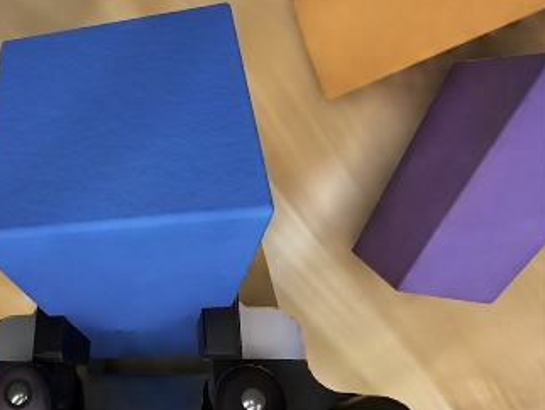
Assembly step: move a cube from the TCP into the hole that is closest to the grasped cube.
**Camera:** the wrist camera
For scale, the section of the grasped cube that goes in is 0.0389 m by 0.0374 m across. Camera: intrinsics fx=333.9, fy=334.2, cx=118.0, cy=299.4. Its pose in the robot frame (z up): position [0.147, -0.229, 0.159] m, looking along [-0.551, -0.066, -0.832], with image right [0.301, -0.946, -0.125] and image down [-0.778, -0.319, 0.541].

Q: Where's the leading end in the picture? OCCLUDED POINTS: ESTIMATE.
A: (147, 301)
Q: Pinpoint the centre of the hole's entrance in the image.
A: (152, 315)
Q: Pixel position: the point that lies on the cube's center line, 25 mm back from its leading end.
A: (140, 269)
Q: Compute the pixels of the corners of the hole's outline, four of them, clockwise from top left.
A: (99, 272), (208, 265), (221, 373), (85, 374)
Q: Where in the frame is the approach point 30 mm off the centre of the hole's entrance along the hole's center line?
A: (142, 256)
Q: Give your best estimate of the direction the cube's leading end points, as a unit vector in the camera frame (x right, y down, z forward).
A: [0.15, 0.36, 0.92]
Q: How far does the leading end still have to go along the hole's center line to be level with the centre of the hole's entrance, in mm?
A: 5 mm
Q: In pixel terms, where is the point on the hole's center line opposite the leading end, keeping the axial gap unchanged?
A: (150, 306)
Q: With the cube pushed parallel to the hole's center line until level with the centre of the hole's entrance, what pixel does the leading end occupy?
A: (148, 310)
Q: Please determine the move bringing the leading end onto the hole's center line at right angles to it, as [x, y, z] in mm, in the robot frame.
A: [-0.2, -1.5, 2.1]
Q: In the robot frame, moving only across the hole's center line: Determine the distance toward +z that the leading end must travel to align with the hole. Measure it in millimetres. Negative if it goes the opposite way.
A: 2
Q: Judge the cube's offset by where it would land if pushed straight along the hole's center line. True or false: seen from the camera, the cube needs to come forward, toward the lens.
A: True
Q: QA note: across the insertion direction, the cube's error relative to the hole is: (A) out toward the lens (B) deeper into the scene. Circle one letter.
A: B
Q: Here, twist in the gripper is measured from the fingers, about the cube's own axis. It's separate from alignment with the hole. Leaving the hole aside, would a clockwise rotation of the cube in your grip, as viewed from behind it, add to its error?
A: No
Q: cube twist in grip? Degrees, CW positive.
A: -2.0°
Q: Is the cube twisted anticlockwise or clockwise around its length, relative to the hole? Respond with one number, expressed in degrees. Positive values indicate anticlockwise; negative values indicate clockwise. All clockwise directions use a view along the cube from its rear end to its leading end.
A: 1.8
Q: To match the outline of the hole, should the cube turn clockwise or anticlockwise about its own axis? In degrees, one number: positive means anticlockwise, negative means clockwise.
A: -1.8
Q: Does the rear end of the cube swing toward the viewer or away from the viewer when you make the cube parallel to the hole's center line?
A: away
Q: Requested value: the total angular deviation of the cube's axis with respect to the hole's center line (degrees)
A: 15.3
